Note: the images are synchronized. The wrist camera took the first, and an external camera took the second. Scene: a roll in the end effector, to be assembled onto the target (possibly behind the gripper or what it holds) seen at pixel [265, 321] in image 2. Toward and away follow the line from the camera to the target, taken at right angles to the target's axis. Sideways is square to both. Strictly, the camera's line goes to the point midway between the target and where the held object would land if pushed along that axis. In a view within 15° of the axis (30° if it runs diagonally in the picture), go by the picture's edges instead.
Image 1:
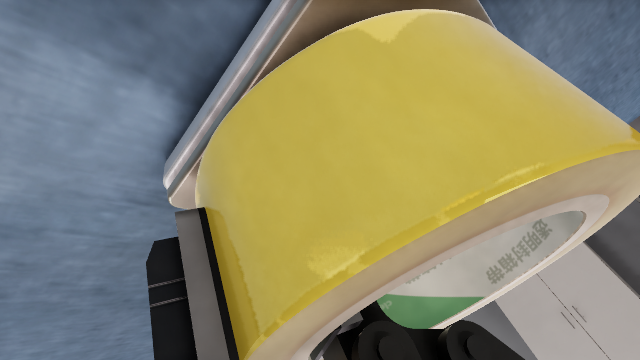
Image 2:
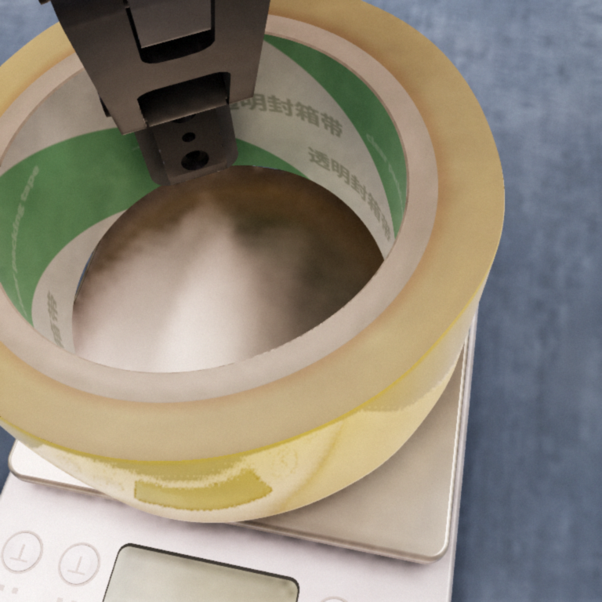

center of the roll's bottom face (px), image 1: (363, 170)
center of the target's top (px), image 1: (368, 140)
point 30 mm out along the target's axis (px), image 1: (414, 204)
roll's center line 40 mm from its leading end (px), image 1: (428, 275)
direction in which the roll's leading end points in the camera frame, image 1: [-0.37, -0.74, 0.56]
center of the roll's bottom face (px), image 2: (235, 294)
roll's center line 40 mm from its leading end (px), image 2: (208, 197)
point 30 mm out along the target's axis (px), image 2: (257, 255)
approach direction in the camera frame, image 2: [0.02, 0.50, 0.87]
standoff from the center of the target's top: 8.6 mm
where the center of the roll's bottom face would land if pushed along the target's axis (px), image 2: (239, 312)
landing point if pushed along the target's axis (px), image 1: (352, 153)
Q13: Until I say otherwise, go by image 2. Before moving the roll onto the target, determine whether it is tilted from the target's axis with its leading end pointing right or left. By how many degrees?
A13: right, 2°
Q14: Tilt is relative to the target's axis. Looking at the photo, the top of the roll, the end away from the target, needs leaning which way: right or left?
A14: right
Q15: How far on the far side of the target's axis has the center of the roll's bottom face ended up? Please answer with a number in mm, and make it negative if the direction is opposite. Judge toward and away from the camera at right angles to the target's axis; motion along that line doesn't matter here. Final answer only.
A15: 4.0
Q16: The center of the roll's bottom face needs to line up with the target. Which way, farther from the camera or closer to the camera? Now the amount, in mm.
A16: closer, 4.0 mm
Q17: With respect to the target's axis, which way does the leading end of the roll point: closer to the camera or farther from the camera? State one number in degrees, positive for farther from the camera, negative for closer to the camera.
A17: 2
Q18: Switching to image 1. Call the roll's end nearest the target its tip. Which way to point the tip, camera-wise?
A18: Away from the camera.
